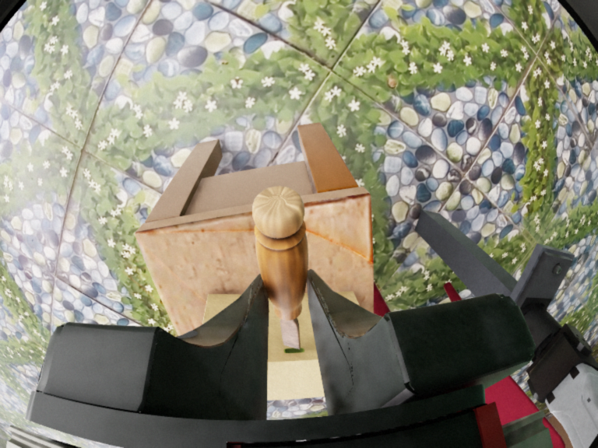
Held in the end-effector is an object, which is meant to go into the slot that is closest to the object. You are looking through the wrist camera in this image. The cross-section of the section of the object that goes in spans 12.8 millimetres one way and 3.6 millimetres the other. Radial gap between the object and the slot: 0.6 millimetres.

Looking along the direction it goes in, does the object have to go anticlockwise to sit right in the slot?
Yes

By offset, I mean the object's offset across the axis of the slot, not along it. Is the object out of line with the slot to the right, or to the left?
left

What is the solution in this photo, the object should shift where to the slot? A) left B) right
B

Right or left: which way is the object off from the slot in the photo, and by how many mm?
Left, 1.8 mm

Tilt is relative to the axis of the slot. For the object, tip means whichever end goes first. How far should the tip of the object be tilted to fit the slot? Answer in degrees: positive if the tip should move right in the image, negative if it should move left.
-2.7°

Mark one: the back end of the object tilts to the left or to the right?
left

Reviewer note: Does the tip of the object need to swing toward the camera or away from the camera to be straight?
The tip needs to swing 26.0° toward the camera.

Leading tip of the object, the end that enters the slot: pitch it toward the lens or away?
Toward the lens

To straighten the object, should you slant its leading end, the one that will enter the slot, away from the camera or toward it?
toward

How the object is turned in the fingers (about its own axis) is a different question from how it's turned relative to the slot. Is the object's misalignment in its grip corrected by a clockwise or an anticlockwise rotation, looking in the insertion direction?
Anticlockwise

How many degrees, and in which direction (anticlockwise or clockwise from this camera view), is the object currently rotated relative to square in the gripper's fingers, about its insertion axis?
21.2°, clockwise
